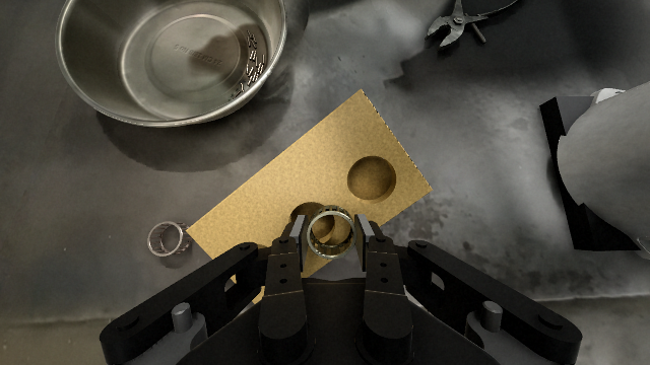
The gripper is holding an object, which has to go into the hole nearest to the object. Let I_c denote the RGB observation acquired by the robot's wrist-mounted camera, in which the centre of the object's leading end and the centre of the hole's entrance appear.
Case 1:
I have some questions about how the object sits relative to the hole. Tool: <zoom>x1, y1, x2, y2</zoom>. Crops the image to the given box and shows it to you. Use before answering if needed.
<zoom>250, 130, 400, 280</zoom>
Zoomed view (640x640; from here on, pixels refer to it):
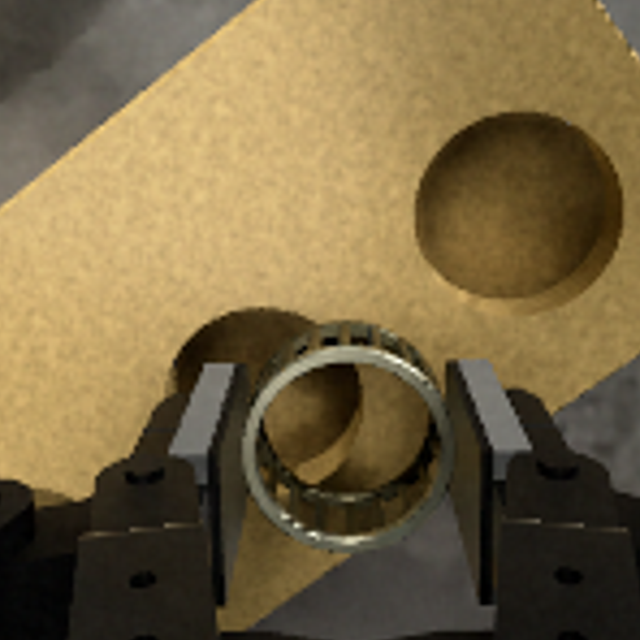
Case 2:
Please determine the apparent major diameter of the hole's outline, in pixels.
200
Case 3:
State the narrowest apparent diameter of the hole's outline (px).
187
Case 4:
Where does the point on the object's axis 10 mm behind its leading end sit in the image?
(347, 434)
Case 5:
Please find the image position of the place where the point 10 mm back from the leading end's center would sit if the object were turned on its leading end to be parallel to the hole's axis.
(347, 437)
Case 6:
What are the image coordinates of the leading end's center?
(346, 413)
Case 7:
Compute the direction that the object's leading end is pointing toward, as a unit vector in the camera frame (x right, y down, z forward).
[0.02, -0.14, 0.99]
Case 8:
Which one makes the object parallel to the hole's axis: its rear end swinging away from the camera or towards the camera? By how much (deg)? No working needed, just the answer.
3° away
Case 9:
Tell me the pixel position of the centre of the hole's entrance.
(263, 403)
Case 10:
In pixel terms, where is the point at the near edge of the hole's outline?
(271, 307)
